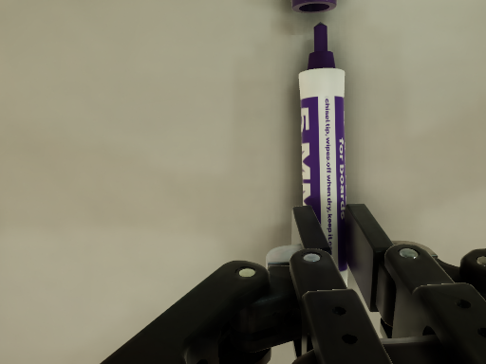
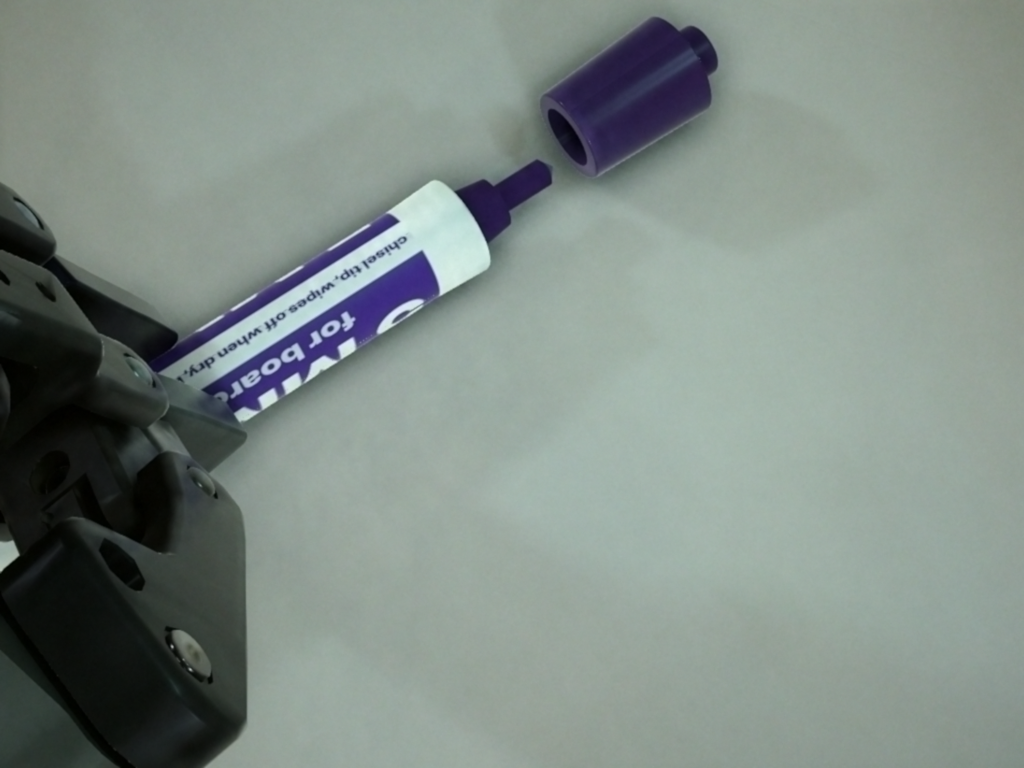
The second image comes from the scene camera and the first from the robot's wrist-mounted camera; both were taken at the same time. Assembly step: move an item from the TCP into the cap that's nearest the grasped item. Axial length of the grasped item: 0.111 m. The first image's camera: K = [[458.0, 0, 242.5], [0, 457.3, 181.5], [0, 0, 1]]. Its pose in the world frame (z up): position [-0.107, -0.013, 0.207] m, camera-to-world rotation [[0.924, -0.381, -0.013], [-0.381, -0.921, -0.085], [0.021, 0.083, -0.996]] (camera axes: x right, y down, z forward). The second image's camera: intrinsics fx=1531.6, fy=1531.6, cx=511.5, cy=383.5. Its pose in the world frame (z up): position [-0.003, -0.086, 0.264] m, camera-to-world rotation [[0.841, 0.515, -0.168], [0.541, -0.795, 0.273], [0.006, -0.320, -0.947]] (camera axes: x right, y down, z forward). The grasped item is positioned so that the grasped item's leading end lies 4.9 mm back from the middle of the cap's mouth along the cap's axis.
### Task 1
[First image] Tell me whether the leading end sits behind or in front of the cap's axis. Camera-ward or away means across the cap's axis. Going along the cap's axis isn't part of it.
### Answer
Behind

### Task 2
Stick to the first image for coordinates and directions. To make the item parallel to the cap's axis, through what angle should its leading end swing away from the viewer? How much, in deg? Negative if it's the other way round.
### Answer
-4

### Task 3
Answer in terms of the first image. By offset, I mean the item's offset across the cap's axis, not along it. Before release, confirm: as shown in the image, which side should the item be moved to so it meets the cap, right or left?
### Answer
Left

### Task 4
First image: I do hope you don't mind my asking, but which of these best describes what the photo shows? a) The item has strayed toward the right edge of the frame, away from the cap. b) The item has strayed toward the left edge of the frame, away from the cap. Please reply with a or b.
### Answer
a

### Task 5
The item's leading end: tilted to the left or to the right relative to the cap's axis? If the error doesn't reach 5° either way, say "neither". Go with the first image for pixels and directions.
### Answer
neither
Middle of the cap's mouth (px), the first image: (314, 7)
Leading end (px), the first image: (320, 21)
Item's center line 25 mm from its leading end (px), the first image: (321, 88)
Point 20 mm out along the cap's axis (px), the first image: (314, 62)
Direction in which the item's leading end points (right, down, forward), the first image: [-0.03, -1.00, -0.02]
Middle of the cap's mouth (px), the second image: (567, 137)
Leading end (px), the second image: (552, 166)
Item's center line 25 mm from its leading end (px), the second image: (431, 242)
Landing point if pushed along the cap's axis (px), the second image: (575, 150)
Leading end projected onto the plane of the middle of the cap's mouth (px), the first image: (320, 8)
